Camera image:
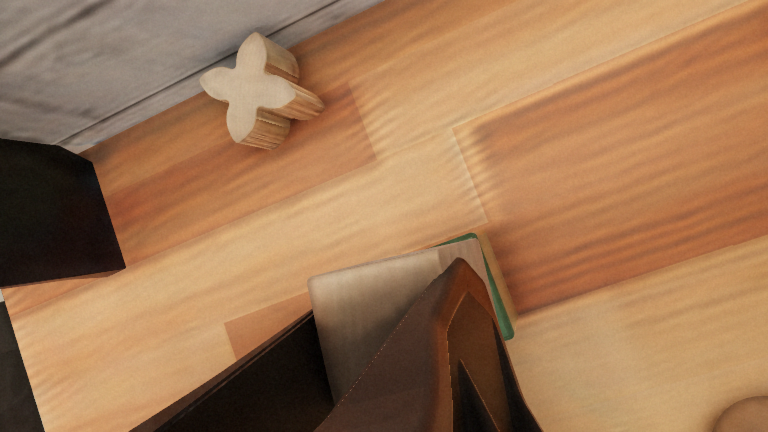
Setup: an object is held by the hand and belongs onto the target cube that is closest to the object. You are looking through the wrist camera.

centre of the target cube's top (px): [444, 302]
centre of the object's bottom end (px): [434, 309]
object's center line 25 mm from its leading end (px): [393, 333]
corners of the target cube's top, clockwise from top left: [375, 267], [474, 230], [516, 339], [414, 371]
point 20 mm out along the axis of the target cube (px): [430, 316]
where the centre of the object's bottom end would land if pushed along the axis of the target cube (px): [443, 300]
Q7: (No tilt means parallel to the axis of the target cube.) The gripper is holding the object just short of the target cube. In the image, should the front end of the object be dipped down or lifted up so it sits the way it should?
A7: down
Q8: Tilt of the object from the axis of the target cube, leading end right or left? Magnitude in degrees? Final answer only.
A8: right, 9 degrees
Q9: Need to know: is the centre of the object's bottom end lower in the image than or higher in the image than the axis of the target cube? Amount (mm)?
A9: higher, 0.4 mm
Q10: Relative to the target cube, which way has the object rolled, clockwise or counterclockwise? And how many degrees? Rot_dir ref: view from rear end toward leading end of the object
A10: clockwise, 8 degrees
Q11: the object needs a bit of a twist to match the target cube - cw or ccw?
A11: ccw
